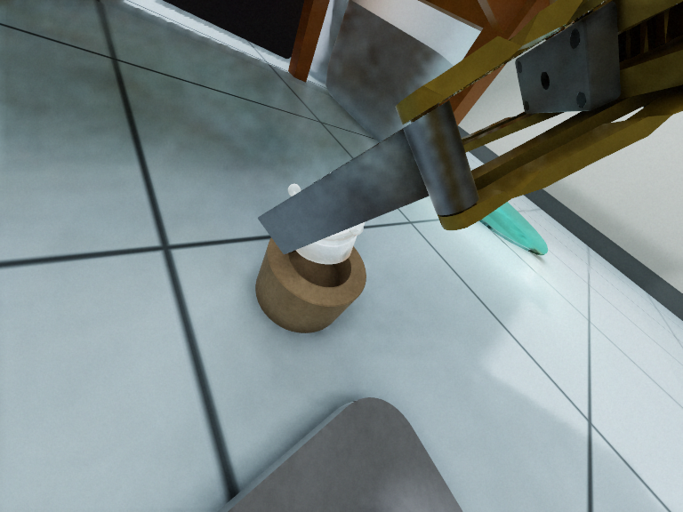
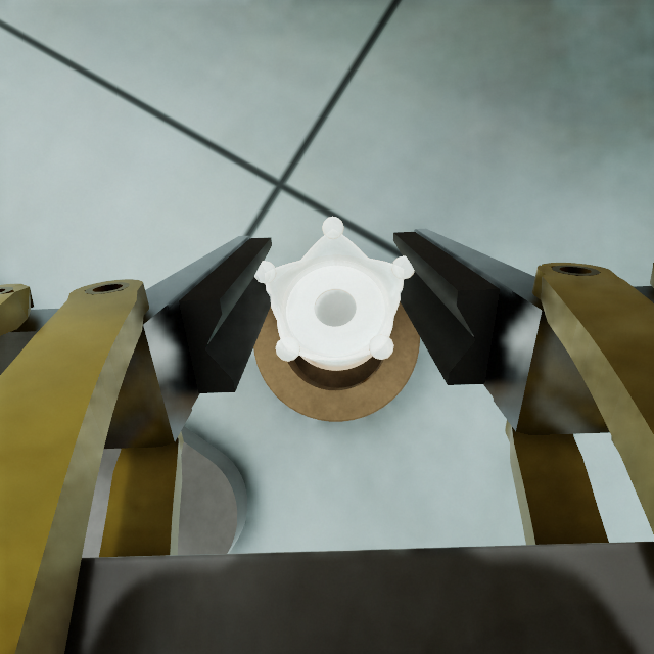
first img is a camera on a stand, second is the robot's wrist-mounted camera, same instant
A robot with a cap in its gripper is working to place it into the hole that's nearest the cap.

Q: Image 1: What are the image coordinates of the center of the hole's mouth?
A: (321,258)
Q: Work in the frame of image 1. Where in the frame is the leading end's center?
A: (322,244)
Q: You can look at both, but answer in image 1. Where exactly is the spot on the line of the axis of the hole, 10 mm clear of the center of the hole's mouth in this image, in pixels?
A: (327,248)
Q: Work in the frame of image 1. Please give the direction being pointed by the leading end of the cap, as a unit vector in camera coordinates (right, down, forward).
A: [-0.23, 0.76, 0.61]
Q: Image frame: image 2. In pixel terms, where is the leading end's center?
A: (336,322)
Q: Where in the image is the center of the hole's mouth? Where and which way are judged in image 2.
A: (334,336)
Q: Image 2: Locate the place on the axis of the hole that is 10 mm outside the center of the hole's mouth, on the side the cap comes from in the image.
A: (332,333)
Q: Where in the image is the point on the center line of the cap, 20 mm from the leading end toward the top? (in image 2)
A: (334,301)
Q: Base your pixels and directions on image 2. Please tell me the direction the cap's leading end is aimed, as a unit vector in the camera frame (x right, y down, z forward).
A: [0.06, 0.35, 0.93]
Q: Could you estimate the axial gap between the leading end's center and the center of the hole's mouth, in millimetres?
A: 9.5
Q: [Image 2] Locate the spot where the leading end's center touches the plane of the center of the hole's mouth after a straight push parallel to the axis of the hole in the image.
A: (338,325)
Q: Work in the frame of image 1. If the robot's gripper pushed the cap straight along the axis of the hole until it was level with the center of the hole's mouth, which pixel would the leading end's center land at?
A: (317,253)
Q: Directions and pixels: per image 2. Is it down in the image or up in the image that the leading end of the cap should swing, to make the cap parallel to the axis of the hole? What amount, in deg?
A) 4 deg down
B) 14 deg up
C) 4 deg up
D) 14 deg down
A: B
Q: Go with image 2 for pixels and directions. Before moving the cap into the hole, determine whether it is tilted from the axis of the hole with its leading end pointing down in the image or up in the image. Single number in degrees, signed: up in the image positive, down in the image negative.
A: -14
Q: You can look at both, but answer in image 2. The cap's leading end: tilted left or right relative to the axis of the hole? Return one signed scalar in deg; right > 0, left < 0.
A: -2
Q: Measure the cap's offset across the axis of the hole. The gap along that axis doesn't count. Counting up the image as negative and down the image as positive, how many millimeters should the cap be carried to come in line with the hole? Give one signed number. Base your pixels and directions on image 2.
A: +4.4 mm
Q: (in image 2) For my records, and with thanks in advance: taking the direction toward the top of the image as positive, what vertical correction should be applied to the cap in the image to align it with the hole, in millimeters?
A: -4.4 mm
